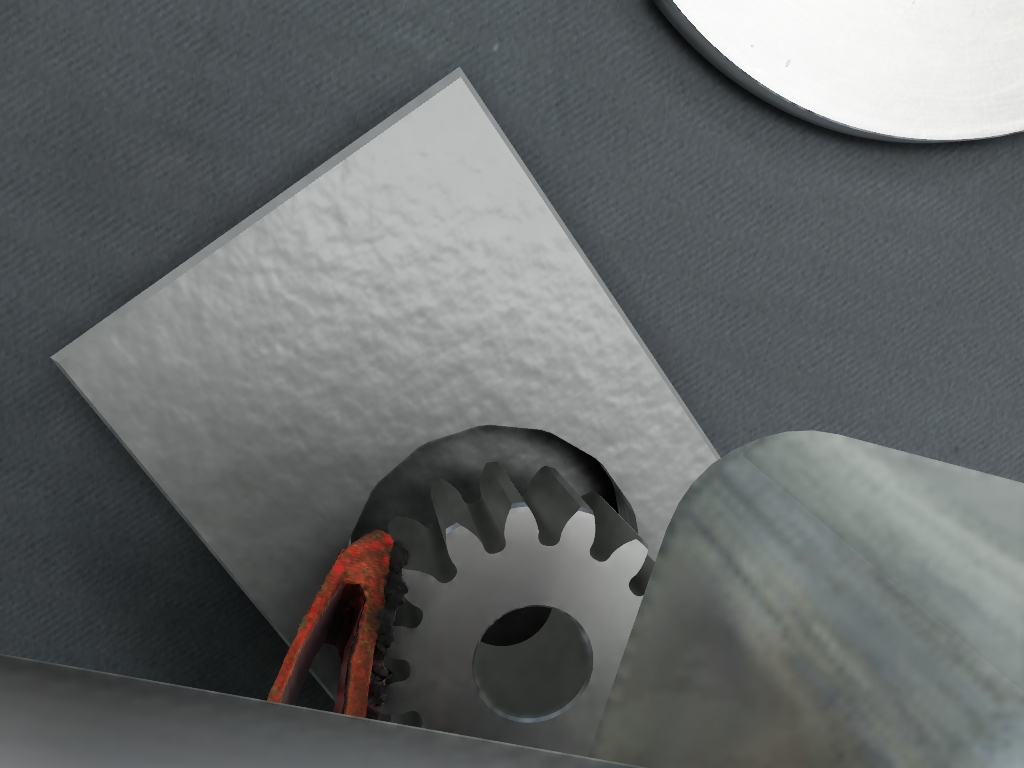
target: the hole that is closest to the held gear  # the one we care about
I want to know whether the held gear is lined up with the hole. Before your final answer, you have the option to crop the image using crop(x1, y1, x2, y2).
crop(190, 258, 700, 768)
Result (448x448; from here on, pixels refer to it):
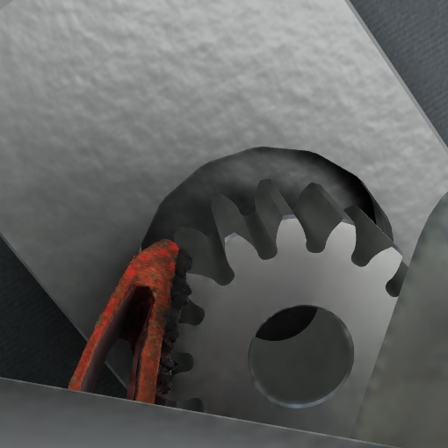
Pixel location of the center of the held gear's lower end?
[276, 298]
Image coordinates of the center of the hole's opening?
[269, 274]
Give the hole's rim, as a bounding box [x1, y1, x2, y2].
[138, 148, 396, 396]
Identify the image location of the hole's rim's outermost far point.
[303, 390]
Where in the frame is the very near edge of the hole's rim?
[233, 151]
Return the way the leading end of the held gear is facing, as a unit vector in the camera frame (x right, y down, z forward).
[-0.15, -0.14, 0.98]
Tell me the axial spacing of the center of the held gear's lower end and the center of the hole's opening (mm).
4 mm
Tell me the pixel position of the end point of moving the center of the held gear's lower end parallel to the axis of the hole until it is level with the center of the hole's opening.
[273, 290]
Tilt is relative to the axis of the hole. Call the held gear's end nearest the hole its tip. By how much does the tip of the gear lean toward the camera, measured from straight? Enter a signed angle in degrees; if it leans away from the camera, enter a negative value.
-2°
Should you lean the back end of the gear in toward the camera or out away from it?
away
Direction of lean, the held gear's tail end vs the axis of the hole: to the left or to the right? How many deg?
Right, 3 deg
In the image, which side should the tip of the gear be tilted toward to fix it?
Right
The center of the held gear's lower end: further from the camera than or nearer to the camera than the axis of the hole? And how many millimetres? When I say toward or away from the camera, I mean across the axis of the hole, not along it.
Further, 3 mm
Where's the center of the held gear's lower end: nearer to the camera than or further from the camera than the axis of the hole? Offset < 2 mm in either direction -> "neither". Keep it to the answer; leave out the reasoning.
Further
